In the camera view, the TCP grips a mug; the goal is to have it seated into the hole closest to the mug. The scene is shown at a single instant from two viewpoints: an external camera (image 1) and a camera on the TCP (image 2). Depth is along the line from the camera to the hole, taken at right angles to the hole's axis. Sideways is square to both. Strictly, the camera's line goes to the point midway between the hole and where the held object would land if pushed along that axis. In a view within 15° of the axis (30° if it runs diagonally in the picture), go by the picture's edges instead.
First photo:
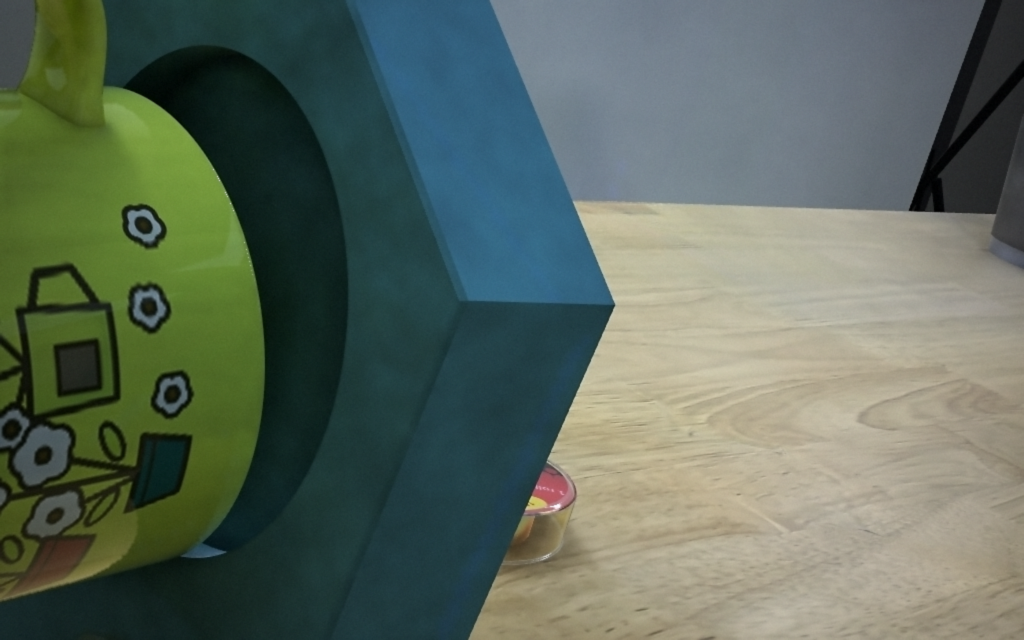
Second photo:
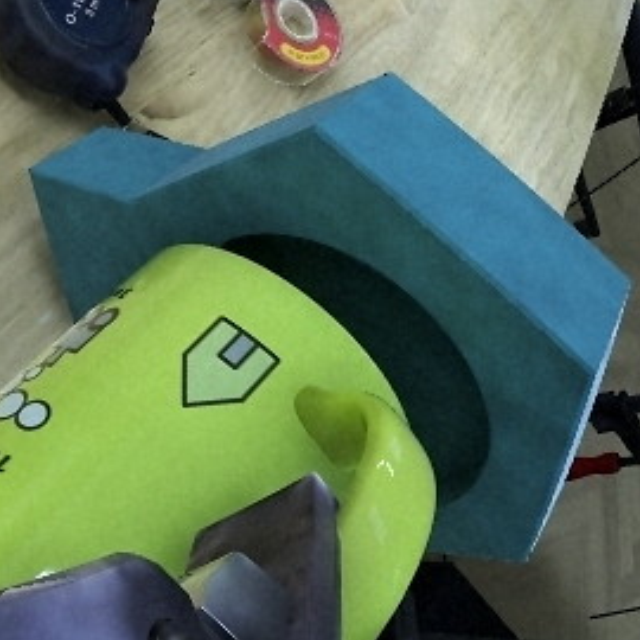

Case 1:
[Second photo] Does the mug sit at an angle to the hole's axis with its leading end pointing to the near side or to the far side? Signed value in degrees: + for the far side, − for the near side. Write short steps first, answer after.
If it were straight, the mug would be seen about 57° from end-on
It's seen about 65° from end-on
Its tail end leans 65 - 57 = 8° to the far side, so its leading end points to the near side
Answer: -8
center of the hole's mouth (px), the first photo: [186, 301]
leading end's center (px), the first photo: [121, 325]
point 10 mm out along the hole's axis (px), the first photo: [137, 300]
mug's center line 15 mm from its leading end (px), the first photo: [47, 335]
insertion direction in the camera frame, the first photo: [0.72, 0.01, 0.70]
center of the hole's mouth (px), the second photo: [324, 388]
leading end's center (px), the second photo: [270, 377]
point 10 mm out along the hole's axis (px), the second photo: [302, 414]
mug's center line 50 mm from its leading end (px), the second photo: [135, 523]
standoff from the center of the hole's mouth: 5.5 mm
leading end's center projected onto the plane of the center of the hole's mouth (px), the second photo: [283, 364]
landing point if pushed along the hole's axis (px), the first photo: [148, 325]

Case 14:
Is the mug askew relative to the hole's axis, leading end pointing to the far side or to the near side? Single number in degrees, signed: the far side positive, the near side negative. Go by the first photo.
+1

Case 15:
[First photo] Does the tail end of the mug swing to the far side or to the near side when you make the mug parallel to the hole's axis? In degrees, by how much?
far side, 1°

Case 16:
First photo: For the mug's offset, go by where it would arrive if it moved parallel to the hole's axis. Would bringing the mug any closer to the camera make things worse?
No

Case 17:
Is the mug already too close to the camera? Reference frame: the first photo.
No

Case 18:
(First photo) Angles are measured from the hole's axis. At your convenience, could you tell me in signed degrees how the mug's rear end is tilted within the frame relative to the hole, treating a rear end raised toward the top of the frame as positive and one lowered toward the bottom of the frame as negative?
-8°

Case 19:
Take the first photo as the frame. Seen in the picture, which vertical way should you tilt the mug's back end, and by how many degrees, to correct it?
Up, 8°
